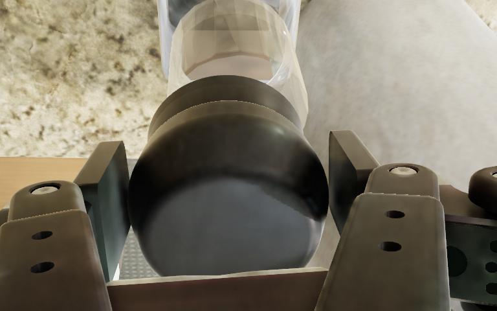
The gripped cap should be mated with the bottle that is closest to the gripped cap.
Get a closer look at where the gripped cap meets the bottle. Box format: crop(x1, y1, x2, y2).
crop(140, 11, 440, 311)
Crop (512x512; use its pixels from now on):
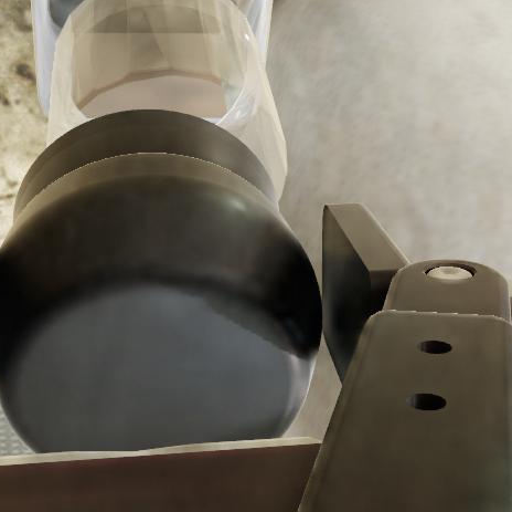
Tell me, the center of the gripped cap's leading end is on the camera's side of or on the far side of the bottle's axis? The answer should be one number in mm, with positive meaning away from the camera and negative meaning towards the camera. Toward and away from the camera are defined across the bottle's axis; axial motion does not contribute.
6.0
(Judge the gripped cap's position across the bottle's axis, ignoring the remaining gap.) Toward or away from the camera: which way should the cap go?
Toward the camera
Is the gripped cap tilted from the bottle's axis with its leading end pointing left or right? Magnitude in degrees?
0 degrees
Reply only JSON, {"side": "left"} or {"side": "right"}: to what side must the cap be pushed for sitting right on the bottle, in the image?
{"side": "right"}
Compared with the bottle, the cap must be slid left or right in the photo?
Right
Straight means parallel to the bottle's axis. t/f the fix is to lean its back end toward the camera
false
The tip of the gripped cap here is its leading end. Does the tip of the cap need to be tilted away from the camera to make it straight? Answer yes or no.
no
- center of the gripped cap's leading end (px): [147, 228]
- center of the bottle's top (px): [167, 181]
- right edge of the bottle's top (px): [286, 172]
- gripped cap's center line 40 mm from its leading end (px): [155, 384]
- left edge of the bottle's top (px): [47, 191]
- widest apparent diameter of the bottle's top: 238 px
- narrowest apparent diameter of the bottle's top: 192 px
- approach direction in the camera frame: [-0.07, -0.65, 0.76]
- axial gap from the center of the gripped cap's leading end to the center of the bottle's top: 5.5 mm
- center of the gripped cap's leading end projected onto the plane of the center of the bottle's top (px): [146, 209]
